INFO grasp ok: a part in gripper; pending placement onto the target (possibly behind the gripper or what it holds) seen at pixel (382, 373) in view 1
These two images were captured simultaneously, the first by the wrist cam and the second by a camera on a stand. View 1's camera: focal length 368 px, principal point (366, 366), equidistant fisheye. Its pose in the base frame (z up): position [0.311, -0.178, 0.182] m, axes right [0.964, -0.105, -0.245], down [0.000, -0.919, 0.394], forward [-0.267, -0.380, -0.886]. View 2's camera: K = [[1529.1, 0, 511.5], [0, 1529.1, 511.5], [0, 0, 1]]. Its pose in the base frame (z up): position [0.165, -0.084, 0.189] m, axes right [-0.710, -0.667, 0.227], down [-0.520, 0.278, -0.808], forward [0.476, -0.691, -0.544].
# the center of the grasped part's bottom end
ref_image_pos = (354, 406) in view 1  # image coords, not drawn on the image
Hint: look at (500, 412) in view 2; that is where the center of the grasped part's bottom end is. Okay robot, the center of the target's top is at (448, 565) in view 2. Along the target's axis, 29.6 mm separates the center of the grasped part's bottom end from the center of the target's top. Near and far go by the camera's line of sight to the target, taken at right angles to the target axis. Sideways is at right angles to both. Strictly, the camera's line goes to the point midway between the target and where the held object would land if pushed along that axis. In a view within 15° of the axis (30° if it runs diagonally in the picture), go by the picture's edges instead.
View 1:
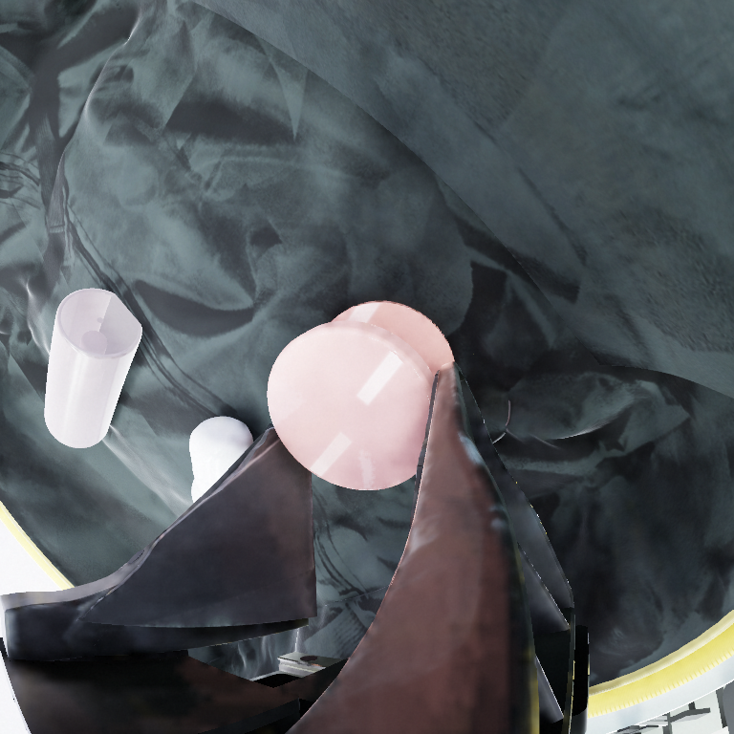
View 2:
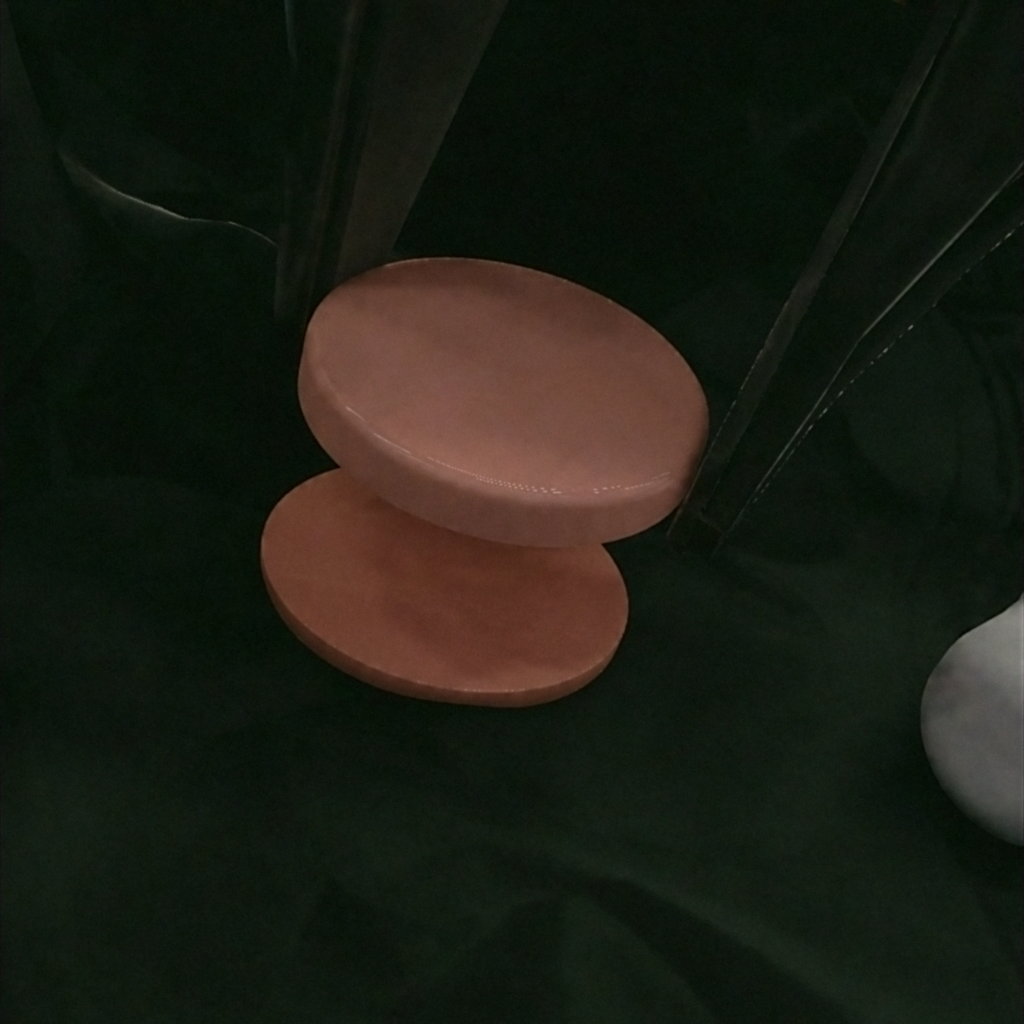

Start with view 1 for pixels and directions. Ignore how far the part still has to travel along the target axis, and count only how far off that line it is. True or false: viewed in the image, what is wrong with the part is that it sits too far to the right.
False
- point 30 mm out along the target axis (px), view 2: (492, 397)
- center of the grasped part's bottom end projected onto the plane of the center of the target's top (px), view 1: (375, 369)
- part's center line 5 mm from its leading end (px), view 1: (348, 413)

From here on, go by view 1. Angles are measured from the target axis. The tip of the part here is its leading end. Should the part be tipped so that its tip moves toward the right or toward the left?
Its tip should move toward the left.

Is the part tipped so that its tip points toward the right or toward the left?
Its tip points toward the right.

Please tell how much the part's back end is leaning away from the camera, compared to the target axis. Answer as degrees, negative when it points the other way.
-1

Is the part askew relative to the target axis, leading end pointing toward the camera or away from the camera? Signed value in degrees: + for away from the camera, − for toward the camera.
1
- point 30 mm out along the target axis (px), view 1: (363, 411)
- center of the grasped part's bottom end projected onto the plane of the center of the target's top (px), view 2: (456, 578)

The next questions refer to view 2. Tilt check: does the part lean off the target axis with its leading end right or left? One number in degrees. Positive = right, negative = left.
-1

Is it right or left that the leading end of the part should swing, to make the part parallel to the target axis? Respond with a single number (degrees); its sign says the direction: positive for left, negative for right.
-1
